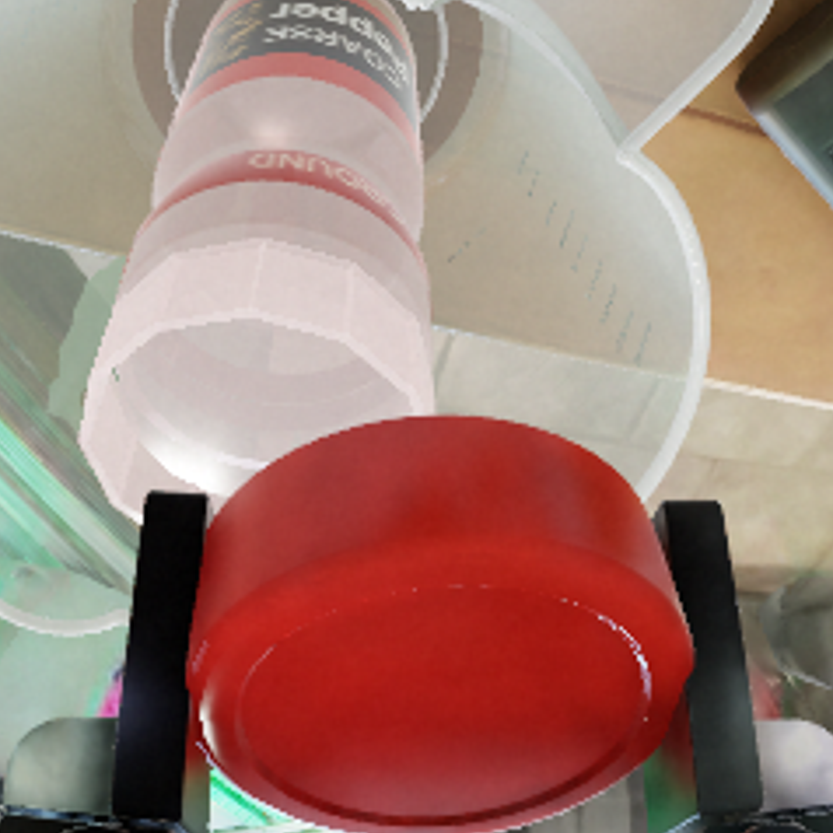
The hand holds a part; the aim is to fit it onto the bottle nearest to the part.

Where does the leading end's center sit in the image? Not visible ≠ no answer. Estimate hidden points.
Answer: [428, 592]
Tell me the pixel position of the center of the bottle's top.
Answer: [255, 454]
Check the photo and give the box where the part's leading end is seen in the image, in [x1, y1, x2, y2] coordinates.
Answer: [194, 411, 656, 725]
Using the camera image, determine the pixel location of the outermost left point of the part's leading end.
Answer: [194, 584]
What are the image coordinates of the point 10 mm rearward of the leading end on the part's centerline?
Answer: [434, 657]
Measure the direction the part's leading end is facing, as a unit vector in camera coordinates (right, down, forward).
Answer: [-0.10, -0.48, 0.87]
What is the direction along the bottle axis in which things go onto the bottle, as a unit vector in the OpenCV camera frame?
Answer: [-0.06, -0.55, 0.83]
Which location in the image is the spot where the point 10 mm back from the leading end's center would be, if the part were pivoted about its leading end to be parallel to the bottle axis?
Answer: [431, 662]
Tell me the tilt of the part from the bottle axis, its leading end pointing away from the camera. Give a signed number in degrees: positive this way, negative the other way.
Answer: +5.3
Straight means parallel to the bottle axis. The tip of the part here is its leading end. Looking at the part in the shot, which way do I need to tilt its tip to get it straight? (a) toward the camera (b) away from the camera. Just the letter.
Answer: a
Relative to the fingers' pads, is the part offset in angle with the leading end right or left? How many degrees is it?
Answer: left, 1.6°
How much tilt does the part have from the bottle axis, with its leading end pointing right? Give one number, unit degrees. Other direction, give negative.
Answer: -1.7
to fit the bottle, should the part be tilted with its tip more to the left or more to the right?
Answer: right
